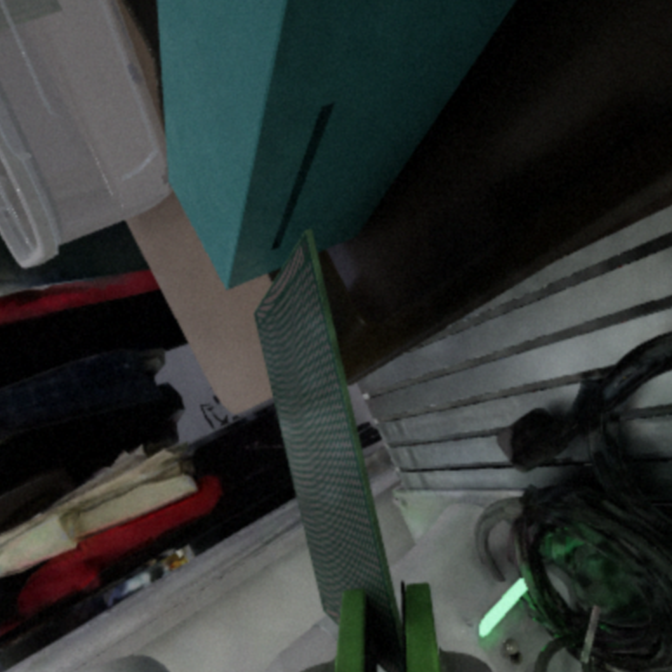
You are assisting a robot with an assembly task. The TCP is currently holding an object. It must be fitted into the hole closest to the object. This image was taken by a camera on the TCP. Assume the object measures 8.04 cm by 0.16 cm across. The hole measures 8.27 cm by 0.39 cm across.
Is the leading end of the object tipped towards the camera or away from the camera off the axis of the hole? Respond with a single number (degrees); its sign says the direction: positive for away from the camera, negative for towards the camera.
+2
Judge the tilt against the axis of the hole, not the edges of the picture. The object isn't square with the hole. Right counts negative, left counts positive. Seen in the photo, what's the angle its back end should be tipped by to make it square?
-15°
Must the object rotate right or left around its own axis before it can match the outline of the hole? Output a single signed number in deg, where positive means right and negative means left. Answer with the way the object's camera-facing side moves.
-1
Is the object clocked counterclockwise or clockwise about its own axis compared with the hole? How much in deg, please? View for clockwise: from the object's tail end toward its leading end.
1° clockwise
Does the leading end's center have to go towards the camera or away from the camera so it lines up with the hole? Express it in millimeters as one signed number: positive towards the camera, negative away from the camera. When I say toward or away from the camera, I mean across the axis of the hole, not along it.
-2.9
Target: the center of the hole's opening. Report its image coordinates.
(295, 193)
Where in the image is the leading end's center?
(276, 280)
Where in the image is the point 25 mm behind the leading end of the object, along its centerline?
(294, 358)
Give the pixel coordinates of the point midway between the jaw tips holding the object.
(389, 616)
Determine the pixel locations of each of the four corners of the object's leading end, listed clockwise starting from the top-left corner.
(305, 229), (311, 228), (257, 312), (253, 313)
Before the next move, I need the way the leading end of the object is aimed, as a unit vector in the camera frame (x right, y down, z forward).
[-0.22, -0.97, -0.05]
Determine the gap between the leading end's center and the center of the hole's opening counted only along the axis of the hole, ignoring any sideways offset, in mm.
21.5
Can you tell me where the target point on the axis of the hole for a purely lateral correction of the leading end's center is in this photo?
(327, 255)
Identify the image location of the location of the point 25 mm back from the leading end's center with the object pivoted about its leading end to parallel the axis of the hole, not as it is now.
(313, 351)
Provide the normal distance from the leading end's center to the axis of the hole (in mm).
18.3
